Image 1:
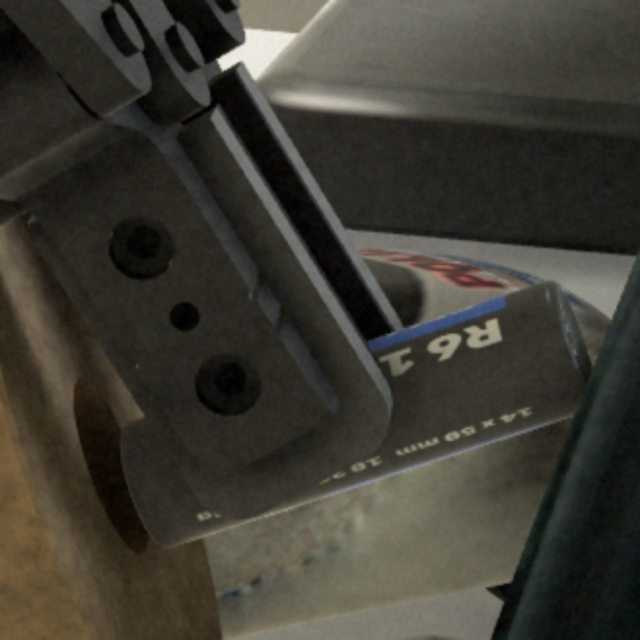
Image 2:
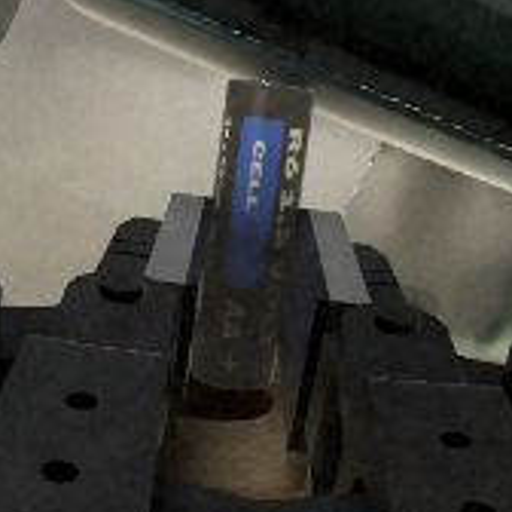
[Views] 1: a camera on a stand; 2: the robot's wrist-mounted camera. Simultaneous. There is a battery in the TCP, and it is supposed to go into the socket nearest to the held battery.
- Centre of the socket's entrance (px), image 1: (111, 465)
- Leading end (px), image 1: (135, 489)
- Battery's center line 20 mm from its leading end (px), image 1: (311, 430)
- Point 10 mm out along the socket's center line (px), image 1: (197, 434)
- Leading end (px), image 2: (229, 380)
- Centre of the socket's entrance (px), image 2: (213, 396)
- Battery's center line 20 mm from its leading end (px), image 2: (246, 265)
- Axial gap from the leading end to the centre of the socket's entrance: 2.1 mm
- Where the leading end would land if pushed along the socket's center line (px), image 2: (227, 392)
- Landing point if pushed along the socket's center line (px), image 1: (118, 495)
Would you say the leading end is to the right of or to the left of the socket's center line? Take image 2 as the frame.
Right
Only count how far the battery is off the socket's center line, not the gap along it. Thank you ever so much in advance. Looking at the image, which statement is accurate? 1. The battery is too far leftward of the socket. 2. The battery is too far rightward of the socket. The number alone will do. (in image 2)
2
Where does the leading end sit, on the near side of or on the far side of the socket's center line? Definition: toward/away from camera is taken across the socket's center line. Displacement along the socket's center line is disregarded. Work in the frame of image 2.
Far side
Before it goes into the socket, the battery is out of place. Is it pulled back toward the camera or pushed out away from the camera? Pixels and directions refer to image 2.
Pushed out
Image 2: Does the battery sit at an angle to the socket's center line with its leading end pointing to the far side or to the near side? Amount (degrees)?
0.9° to the near side
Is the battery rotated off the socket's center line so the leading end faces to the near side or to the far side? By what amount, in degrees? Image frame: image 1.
1.0° to the far side
